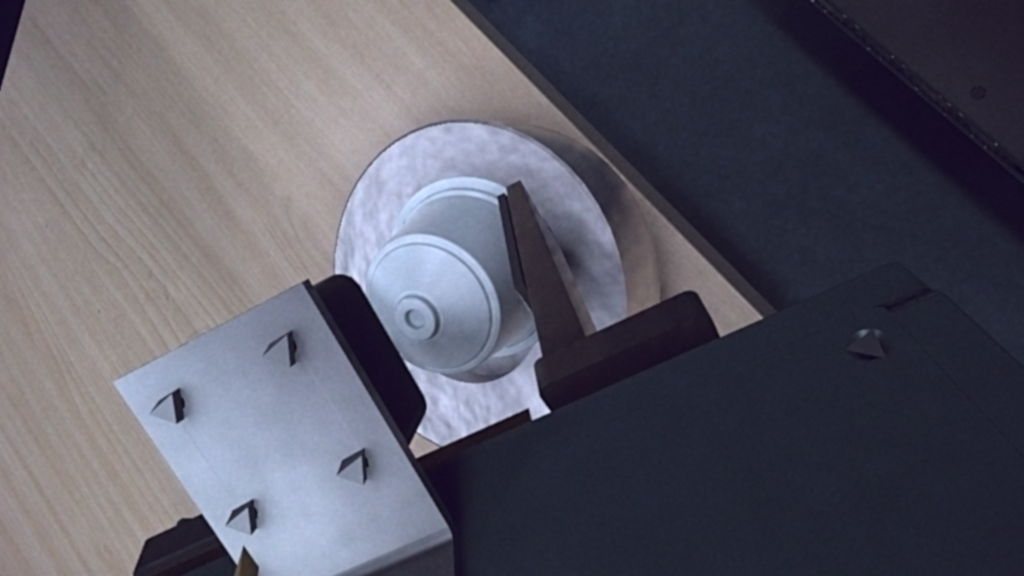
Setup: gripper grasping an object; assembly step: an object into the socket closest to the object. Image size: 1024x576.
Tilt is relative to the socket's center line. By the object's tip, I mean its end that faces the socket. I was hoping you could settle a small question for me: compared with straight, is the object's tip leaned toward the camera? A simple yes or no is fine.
No
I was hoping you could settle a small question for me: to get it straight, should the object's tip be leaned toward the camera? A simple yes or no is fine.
Yes
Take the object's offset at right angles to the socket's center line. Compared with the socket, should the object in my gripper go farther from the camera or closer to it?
It should go farther from the camera.
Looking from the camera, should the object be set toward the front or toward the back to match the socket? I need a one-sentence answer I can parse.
It should be set toward the back.
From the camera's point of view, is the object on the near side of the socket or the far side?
The near side.
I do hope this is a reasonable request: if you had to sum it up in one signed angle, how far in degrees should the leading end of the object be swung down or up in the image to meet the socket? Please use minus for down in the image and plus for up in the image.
-12°
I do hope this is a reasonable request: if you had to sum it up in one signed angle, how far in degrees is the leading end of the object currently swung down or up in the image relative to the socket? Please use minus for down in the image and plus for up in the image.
+12°
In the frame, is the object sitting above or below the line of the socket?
Above
